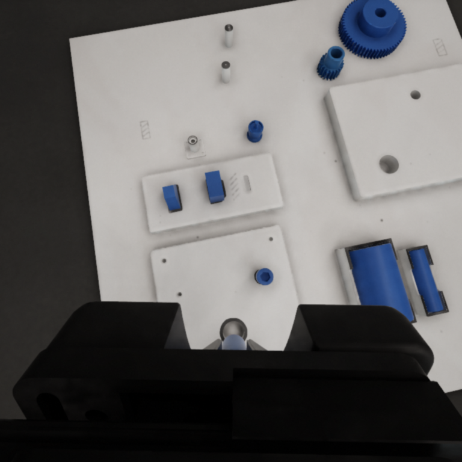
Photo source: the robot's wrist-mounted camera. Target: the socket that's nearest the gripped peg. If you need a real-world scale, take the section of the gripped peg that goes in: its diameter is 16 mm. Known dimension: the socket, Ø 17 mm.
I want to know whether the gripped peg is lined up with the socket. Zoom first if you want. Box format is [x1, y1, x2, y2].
[170, 290, 270, 390]
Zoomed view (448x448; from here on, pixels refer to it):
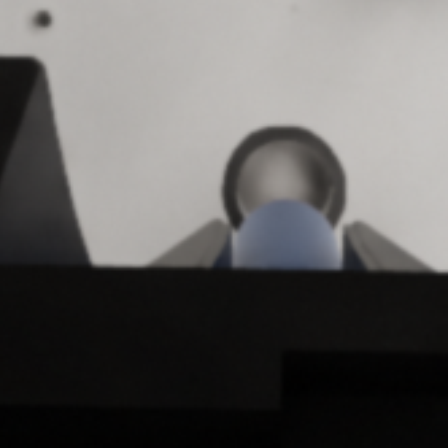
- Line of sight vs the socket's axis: 11 degrees
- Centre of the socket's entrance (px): (284, 190)
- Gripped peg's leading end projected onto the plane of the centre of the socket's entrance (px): (282, 208)
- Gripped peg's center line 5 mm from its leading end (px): (286, 262)
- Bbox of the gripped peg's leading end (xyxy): [232, 198, 338, 310]
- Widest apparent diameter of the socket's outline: 102 px
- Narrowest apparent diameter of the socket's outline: 96 px
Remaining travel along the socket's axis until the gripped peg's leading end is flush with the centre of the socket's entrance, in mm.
Can't tell exactly from nearly end-on: probably 24 to 48 mm. A look from the side would settle it.
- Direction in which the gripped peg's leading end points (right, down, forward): [0.00, 0.19, 0.98]
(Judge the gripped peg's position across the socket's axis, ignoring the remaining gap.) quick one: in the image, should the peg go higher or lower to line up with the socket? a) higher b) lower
a
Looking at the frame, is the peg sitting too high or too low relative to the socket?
Too low
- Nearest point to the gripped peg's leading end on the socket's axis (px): (288, 232)
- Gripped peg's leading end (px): (285, 254)
